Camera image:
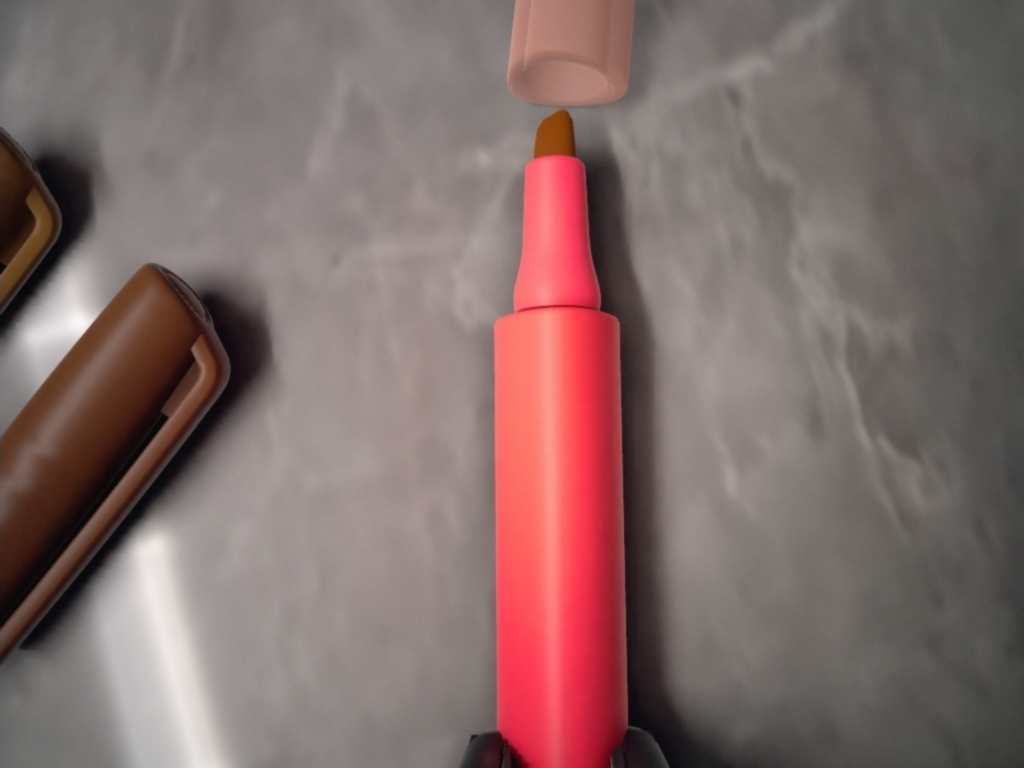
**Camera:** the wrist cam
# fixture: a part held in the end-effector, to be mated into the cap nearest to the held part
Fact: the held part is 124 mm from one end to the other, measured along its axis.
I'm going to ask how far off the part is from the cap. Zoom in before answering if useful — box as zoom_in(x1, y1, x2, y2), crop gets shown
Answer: zoom_in(350, 0, 700, 350)
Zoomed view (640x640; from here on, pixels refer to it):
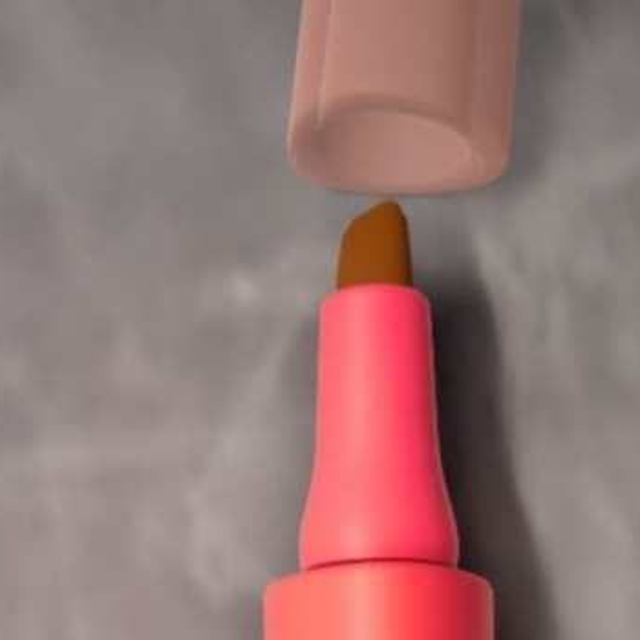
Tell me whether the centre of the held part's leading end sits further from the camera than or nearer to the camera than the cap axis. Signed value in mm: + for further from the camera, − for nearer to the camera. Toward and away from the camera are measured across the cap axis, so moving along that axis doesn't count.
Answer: -2
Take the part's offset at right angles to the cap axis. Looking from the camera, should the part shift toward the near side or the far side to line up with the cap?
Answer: Far side
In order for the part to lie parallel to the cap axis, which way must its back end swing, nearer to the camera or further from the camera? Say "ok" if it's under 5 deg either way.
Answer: ok
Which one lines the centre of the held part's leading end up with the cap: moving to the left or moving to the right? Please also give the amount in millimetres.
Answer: 0 mm
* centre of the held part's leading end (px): (379, 199)
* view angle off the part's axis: 66 deg
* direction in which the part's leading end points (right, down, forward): [-0.01, -1.00, 0.09]
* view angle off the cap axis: 65 deg
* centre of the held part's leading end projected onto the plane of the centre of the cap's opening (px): (385, 138)
